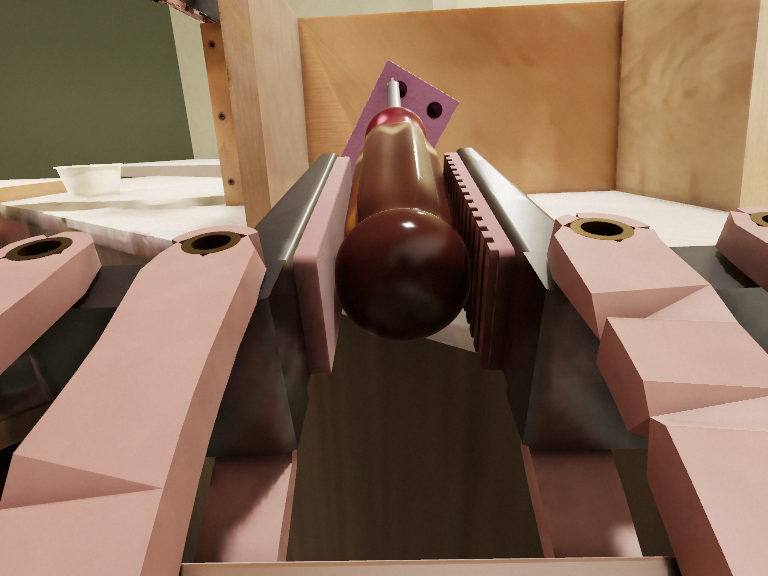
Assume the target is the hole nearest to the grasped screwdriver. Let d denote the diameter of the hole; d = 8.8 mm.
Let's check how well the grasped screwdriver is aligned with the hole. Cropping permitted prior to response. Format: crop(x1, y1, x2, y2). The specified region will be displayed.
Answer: crop(330, 40, 430, 140)
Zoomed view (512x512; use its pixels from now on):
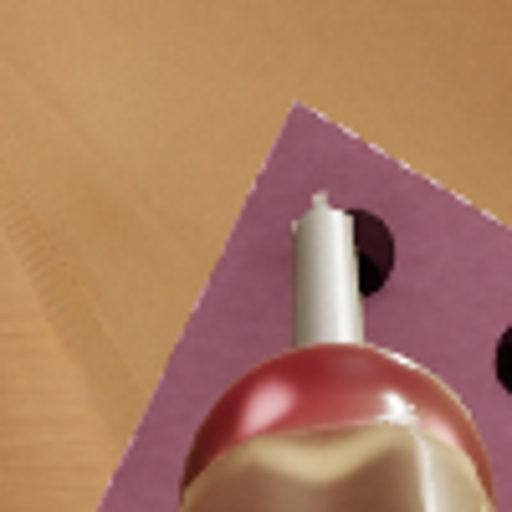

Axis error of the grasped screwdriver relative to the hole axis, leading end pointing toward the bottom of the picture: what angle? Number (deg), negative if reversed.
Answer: -16

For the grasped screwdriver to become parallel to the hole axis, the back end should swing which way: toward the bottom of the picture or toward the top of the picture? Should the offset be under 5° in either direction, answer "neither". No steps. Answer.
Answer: up

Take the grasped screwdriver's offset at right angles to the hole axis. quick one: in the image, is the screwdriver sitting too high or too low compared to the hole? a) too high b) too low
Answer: a

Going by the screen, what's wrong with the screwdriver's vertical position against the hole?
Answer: It's high

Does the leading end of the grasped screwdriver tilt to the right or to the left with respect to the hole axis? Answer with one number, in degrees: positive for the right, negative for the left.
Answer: 0

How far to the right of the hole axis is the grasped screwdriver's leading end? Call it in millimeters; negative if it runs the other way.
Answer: -3.6

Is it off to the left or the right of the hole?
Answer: left

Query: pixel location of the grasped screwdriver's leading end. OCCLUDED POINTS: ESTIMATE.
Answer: (322, 221)

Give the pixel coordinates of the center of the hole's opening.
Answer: (354, 254)

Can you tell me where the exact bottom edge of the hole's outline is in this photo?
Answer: (353, 299)

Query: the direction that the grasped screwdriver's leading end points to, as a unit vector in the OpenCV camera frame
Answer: [0.01, -0.56, 0.83]

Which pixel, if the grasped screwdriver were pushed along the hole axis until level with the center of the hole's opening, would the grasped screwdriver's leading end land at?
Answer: (320, 238)

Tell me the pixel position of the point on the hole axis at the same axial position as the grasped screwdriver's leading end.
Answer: (357, 238)
